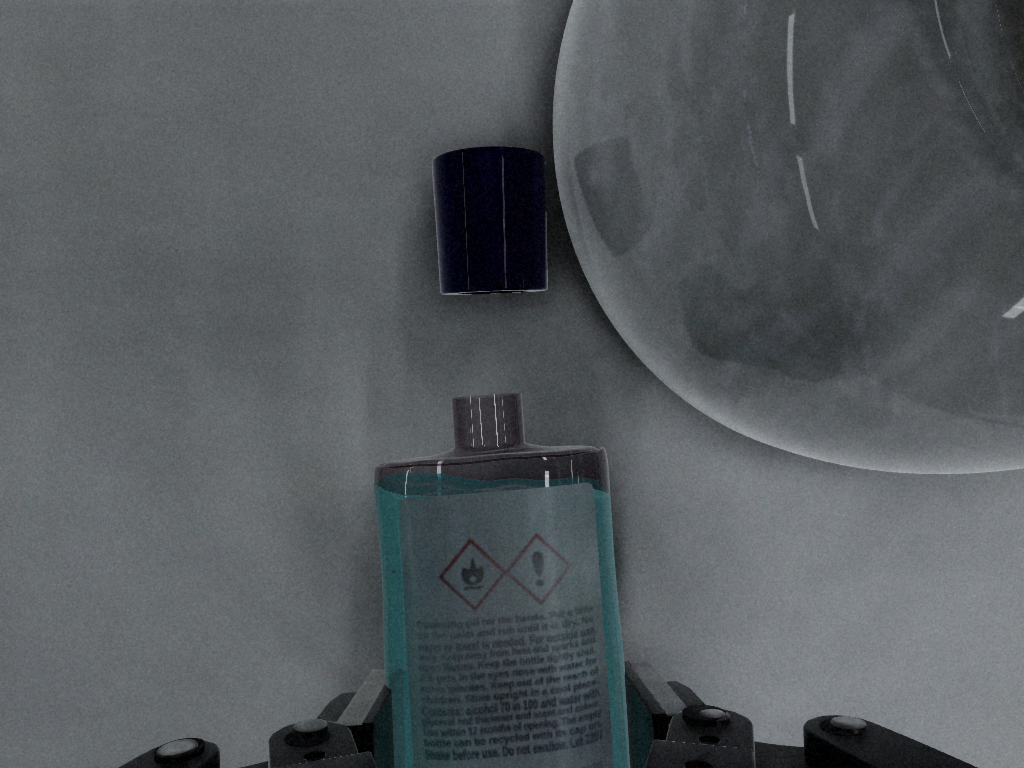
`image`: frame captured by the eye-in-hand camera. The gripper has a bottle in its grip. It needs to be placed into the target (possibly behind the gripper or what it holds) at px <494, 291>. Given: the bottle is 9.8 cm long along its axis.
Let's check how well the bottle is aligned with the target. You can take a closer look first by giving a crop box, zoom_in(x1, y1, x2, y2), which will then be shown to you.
zoom_in(250, 250, 690, 690)
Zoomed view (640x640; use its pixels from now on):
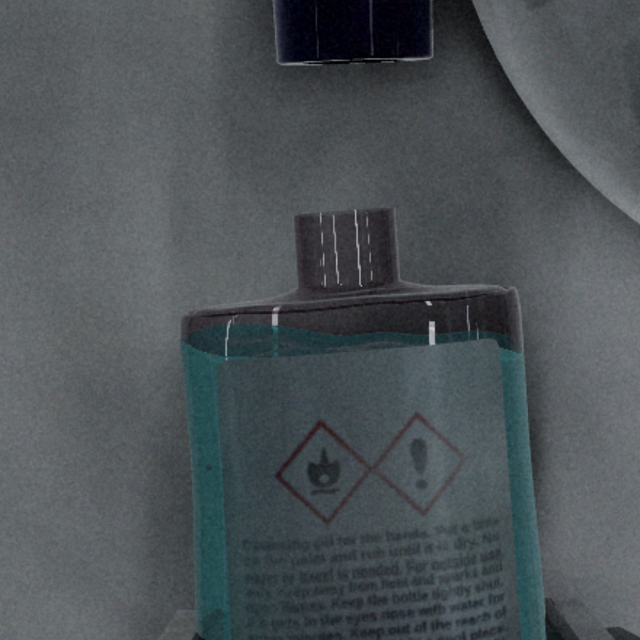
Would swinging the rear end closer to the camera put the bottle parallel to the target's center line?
no
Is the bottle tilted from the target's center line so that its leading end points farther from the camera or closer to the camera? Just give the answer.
farther
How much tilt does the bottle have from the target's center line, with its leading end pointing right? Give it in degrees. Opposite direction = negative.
-1
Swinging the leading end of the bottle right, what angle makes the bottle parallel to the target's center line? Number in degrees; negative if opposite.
1
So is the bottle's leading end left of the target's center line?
yes
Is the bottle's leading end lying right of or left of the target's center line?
left
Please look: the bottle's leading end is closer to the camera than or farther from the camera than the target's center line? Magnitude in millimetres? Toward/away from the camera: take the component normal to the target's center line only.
Hard to tell from this view: somewhere between 9.0 mm closer and 12.0 mm farther. A closer look or another angle would help.
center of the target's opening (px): (355, 60)
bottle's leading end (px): (343, 212)
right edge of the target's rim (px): (409, 57)
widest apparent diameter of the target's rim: 106 px
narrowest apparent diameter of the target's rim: 4 px
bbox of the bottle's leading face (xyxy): [292, 208, 395, 216]
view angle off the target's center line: 88 deg
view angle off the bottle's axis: 88 deg
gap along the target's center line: 21.9 mm
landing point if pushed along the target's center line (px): (334, 62)
